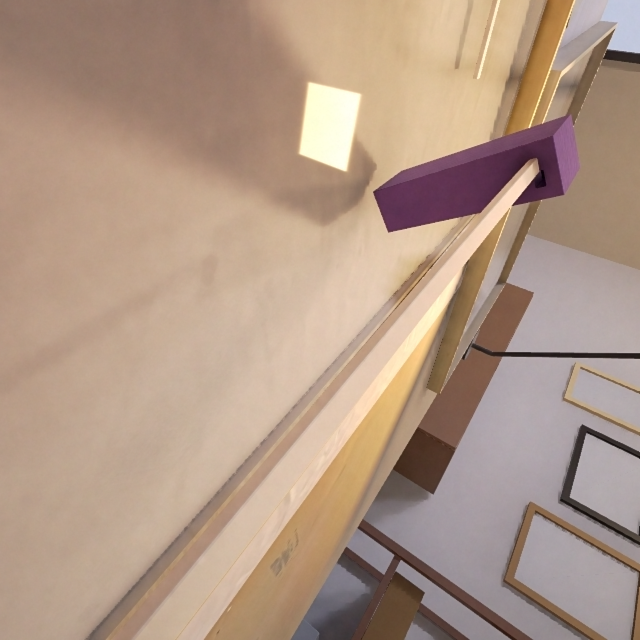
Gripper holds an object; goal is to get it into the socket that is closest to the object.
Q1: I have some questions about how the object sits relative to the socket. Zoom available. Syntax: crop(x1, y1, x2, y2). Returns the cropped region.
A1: crop(500, 120, 600, 220)
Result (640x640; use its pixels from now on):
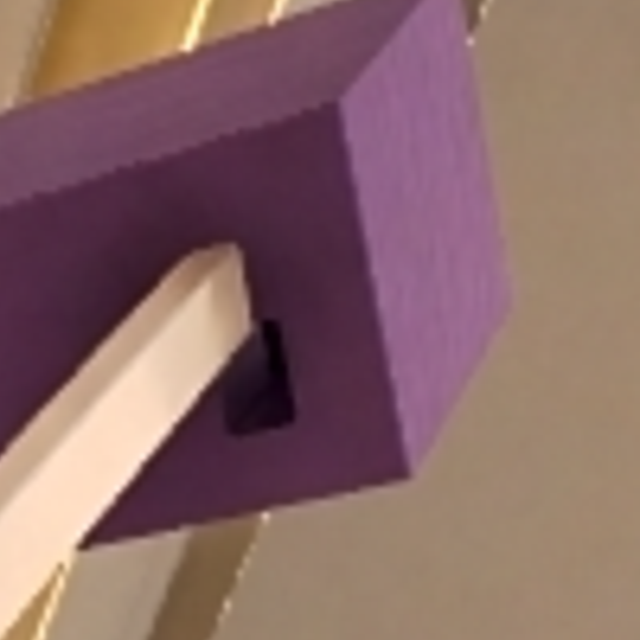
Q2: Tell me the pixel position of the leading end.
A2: x=218, y=293
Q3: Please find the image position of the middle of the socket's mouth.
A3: x=252, y=379
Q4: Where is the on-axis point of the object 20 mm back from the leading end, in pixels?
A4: x=134, y=397
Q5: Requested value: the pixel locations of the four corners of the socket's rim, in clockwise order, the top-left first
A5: x=206, y=335, x=277, y=316, x=299, y=423, x=228, y=439
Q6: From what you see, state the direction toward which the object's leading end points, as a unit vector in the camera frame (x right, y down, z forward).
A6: [0.58, -0.55, 0.61]
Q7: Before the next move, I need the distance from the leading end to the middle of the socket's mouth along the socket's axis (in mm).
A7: 1.4
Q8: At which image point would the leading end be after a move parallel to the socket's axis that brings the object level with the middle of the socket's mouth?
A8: x=223, y=286
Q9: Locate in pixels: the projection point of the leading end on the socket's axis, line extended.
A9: x=247, y=386
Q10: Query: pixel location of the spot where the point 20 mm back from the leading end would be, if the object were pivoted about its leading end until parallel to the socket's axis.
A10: x=132, y=401
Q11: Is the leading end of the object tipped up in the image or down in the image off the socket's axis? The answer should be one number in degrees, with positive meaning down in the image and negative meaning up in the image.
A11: 1
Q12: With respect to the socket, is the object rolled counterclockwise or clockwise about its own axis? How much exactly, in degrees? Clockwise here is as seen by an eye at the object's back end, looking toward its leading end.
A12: 1 deg clockwise
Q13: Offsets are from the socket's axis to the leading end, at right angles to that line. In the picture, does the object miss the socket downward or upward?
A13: It misses upward in the picture.
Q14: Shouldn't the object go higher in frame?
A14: No
